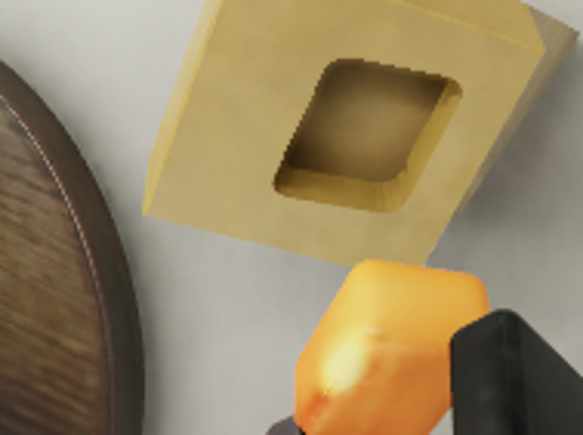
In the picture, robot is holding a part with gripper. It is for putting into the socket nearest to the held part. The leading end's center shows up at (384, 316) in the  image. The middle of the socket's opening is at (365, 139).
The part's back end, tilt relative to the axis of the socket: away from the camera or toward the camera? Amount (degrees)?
Away, 5°

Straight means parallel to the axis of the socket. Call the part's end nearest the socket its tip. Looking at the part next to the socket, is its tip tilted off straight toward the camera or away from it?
Its tip is tilted off toward the camera.
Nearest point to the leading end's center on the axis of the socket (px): (388, 301)

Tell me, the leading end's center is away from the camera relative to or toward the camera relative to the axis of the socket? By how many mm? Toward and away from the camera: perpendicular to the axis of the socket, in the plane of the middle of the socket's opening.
Away, 2 mm

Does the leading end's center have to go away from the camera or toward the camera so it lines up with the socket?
Toward
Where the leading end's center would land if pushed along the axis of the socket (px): (363, 152)
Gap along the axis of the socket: 33 mm
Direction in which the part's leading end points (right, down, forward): [-0.01, -0.75, 0.67]
